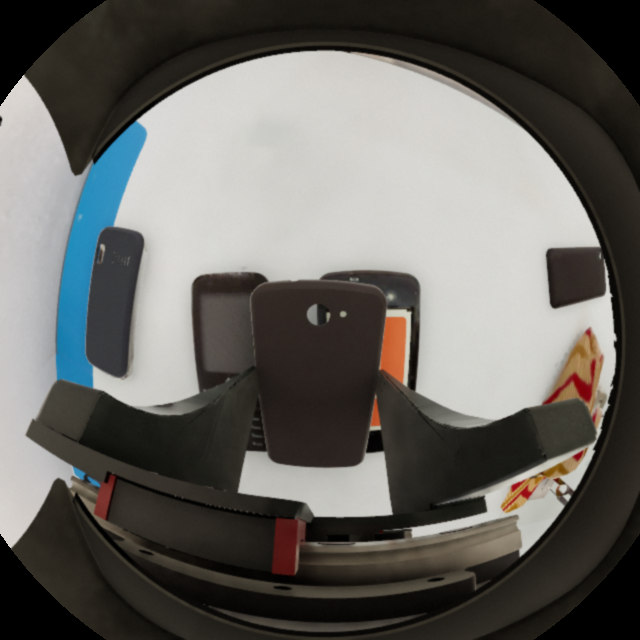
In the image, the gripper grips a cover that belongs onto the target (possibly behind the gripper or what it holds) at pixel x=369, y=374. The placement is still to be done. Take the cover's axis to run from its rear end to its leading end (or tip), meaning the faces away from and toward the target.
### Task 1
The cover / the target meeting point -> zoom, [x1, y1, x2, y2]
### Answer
[130, 260, 450, 580]
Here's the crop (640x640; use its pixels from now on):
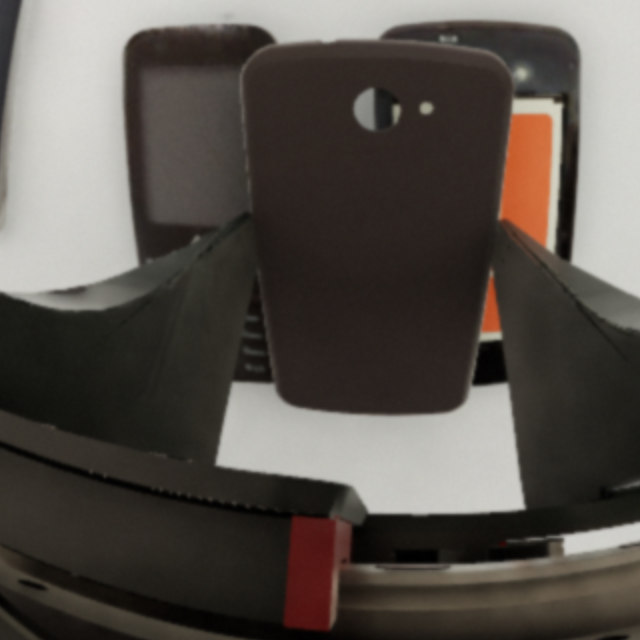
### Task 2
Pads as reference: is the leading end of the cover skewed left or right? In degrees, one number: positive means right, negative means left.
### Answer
0
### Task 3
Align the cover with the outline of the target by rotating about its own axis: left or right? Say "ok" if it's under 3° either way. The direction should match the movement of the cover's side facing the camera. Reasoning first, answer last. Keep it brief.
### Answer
Across its leading end, its midline runs from (259, 257) to (489, 265)
Matched to the target, that would run from (260, 261) to (489, 261)
So it's rolled about 2° right
Final answer: ok
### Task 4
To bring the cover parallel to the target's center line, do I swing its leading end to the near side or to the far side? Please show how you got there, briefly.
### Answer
If it were straight, the cover would be seen about 23° from end-on
It's seen about 36° from end-on
Its rear end leans 36 - 23 = 13° to the far side, so its leading end points to the near side
Final answer: Far side
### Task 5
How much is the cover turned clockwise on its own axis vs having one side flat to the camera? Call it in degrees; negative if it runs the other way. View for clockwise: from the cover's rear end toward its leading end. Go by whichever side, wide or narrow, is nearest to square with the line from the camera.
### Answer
-2
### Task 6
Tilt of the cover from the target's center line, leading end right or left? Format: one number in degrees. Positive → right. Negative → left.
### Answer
+4
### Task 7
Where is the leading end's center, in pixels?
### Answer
(373, 263)
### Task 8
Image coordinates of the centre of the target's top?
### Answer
(478, 229)
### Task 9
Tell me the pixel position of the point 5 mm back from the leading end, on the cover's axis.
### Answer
(373, 273)
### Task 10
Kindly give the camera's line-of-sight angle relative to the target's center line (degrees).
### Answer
22°
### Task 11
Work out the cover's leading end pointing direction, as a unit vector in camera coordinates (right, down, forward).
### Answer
[0.03, -0.35, 0.94]
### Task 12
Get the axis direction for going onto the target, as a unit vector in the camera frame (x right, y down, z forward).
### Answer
[0.01, -0.13, 0.99]
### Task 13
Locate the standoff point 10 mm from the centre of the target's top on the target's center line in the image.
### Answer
(483, 239)
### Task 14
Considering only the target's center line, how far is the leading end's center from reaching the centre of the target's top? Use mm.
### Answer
17.8 mm
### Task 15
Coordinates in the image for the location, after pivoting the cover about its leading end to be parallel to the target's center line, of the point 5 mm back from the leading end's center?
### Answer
(373, 270)
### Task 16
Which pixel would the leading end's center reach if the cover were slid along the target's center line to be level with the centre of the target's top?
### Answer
(375, 242)
